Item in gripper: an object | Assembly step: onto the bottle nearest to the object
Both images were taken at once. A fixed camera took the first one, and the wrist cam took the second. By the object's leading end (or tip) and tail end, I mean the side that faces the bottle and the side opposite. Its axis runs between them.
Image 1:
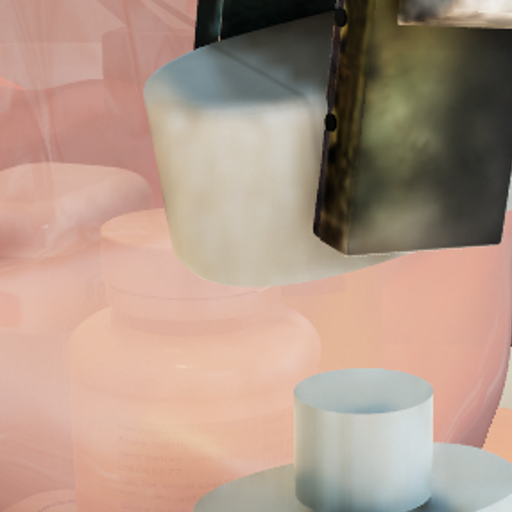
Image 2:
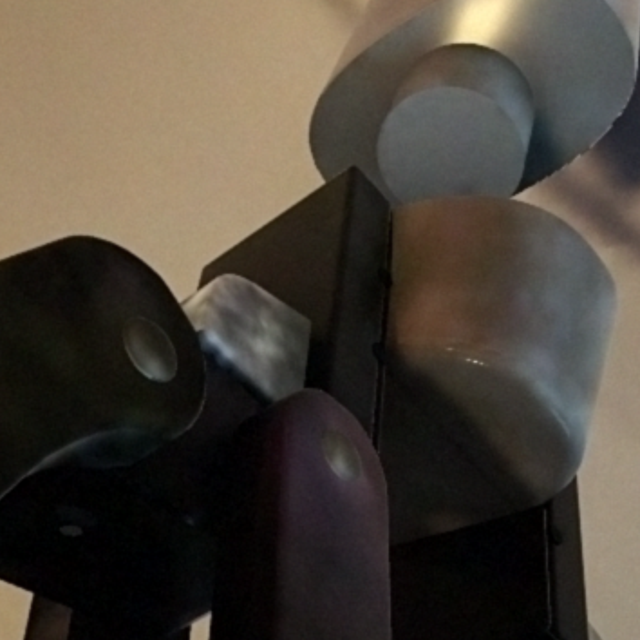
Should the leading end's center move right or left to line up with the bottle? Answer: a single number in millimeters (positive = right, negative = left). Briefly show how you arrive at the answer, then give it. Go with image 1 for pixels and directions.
Leading end at [360, 211], bottle at [363, 389]
Gap along the axis ≈ 25.3 mm
Pushed straight on, it lands at [359, 407]
Its miss has a component of 4.4 px left
Scale that way ≈ 7.89 px/mm
Offset = 4.4 / 7.89 = 0.6 mm
Final answer: 0.6
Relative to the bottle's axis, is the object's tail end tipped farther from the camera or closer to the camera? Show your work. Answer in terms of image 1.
If it were straight, the object would be seen about 77° from end-on
It's seen about 65° from end-on
Its tail end leans 77 - 65 = 12° closer to the camera, so its leading end points farther from the camera
Final answer: closer
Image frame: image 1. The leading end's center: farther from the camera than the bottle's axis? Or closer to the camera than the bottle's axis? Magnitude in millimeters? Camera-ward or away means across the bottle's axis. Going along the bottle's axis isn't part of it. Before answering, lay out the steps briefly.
Image 1: leading end at [360, 211], bottle at [363, 389]
Image 2: leading end at [418, 316], bottle at [449, 156]
Let g be the gap along the axis, d the offset away from image 1's camera, and s the offset to the right in image 1
s ≈ -0.6 mm
In image 1 it looks 21.6 mm out along the axis: 0.94 g + 0.34 d = 21.6
In image 2 it looks 17.4 mm out along the axis: 0.46 g - 0.84 d - 0.3 s = 17.4
Solving: g = 25.4 mm, d = -6.6 mm
Final answer: 6.6 mm closer
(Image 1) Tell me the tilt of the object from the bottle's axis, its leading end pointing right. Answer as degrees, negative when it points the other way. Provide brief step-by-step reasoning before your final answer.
Leading end at [360, 211]
10 mm back along its center line: [350, 134]
If it were straight, that would be at [360, 129]
The difference has a component of 10.1 px left
At about 8.54 px/mm, that's 10.1 / 8.54 = 1.2 mm
Its tail end leans asin(1.2 / 10) = 7° that way, so its leading end points right
Final answer: 7
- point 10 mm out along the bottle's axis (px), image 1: [364, 316]
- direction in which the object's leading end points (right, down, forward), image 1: [0.04, 0.87, 0.49]
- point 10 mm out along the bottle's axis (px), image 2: [438, 195]
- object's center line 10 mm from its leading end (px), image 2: [394, 383]
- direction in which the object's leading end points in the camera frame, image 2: [0.29, -0.71, 0.64]
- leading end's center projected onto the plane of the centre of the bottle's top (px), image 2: [449, 206]
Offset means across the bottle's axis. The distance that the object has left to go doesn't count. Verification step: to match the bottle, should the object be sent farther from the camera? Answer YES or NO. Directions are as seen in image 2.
NO
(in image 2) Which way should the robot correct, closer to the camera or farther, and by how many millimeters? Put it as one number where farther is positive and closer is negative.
-6.5 mm
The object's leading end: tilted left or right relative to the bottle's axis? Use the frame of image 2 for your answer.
right
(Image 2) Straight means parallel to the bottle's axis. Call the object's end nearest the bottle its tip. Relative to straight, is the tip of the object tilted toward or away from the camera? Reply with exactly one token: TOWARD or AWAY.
TOWARD
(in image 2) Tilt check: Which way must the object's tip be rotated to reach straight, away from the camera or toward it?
The tip must be rotated 13° away from the camera.
